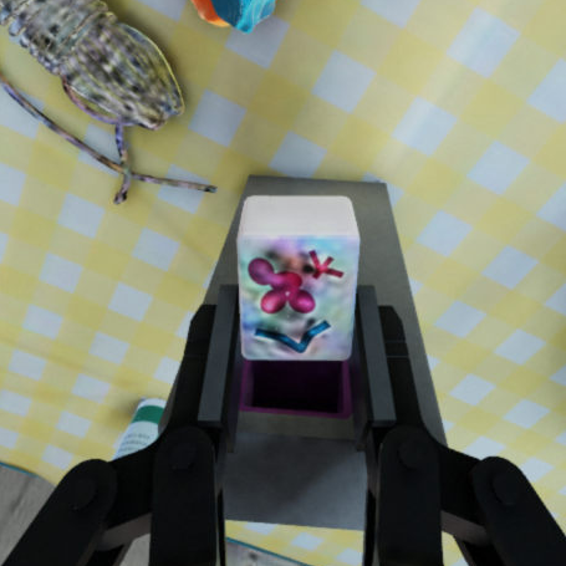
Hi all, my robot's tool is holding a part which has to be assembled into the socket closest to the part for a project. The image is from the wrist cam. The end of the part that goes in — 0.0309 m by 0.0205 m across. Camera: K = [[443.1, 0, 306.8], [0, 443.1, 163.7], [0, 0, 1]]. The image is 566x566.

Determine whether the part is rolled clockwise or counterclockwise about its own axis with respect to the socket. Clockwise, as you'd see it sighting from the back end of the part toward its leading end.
Counterclockwise
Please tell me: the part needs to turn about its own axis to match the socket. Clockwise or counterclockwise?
Clockwise
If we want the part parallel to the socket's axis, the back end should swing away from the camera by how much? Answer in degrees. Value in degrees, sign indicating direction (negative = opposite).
0
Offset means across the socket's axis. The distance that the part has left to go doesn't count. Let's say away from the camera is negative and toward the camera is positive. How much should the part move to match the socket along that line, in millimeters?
-3.6 mm
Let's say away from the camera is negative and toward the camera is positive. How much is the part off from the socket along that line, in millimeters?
+3.6 mm
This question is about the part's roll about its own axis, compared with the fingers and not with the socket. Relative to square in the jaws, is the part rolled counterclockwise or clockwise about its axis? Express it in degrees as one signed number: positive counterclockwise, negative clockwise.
0
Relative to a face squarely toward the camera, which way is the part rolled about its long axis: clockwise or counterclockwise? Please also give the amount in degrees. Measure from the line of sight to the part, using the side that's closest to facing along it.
Counterclockwise, 2°
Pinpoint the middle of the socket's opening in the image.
[295, 379]
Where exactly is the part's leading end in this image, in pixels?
[296, 334]
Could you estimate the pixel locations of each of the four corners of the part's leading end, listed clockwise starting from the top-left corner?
[248, 309], [343, 310], [350, 363], [241, 362]
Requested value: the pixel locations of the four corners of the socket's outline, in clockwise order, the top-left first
[252, 350], [342, 356], [343, 413], [241, 406]
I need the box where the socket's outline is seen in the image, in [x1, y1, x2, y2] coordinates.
[241, 350, 343, 413]
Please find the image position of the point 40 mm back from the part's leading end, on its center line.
[300, 221]
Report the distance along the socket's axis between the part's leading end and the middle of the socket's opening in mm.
24.3 mm
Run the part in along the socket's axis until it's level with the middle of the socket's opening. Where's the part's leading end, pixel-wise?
[293, 389]
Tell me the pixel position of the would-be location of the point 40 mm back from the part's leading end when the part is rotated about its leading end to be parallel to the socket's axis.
[301, 222]
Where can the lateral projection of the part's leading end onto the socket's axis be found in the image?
[297, 325]
